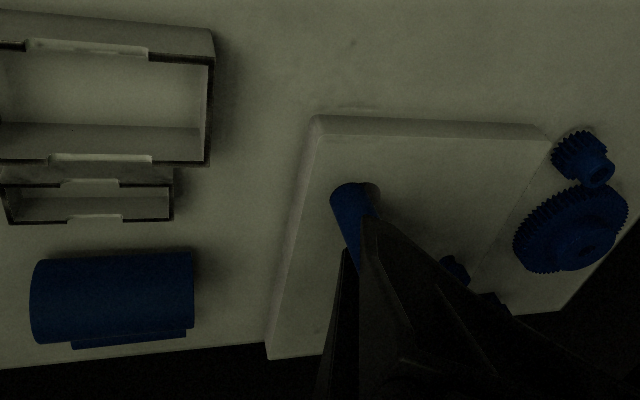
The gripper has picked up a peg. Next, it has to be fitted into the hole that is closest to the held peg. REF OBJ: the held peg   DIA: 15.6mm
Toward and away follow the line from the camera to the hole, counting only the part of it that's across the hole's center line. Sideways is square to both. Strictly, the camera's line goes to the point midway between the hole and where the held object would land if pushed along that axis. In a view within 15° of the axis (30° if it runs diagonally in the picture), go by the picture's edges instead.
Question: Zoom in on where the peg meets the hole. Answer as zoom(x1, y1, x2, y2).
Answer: zoom(260, 130, 400, 270)
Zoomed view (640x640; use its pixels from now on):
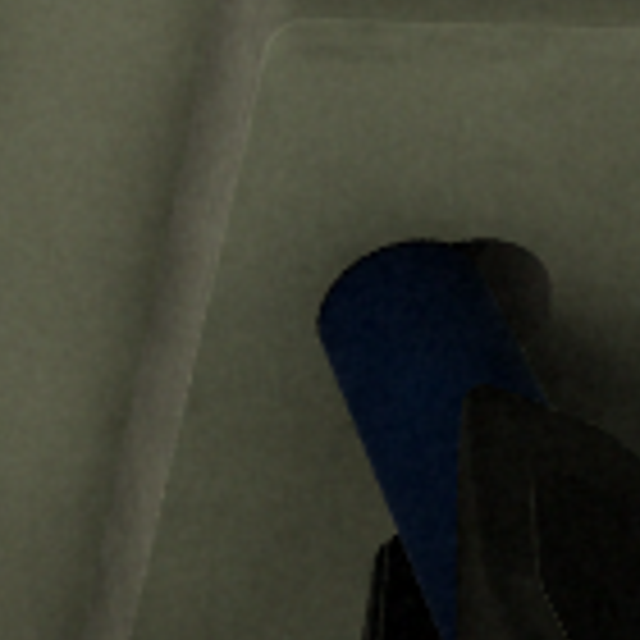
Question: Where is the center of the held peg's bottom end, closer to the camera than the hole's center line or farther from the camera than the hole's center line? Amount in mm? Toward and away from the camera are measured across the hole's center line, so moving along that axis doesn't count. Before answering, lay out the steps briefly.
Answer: Leading end at (400, 304), hole at (460, 315)
Gap along the axis ≈ 0.5 mm
Pushed straight in, it lands at (398, 301)
Its miss has a component of 37.4 px closer to the camera
Scale that way ≈ 7.78 px/mm
Offset = 37.4 / 7.78 = 4.8 mm
=> 4.8 mm closer
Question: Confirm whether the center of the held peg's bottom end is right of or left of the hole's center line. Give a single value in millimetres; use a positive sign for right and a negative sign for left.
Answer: -4.6
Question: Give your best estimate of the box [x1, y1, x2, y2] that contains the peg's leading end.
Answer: [315, 235, 484, 370]
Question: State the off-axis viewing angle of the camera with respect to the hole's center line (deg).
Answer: 46
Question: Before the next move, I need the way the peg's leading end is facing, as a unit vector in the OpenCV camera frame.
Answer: [-0.25, -0.65, 0.72]
